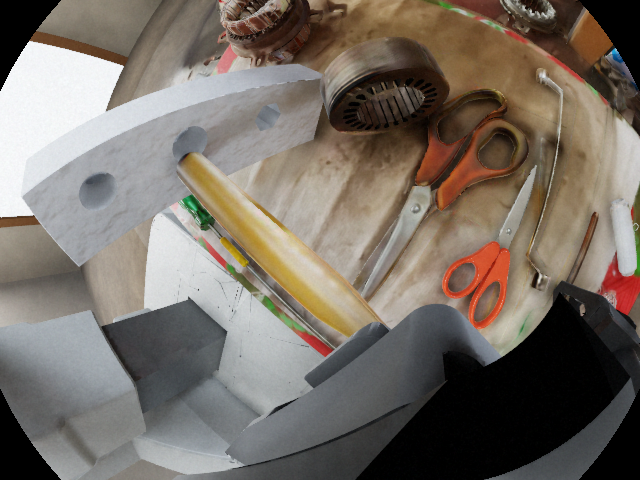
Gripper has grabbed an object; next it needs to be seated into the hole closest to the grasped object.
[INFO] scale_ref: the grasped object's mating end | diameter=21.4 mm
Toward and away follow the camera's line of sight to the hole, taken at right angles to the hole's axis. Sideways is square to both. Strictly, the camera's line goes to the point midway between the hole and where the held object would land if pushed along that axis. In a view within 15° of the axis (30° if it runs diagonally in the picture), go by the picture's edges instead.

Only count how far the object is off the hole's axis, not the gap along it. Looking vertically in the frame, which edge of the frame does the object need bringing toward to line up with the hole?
The top edge
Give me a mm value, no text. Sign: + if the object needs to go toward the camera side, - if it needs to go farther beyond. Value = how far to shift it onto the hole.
5
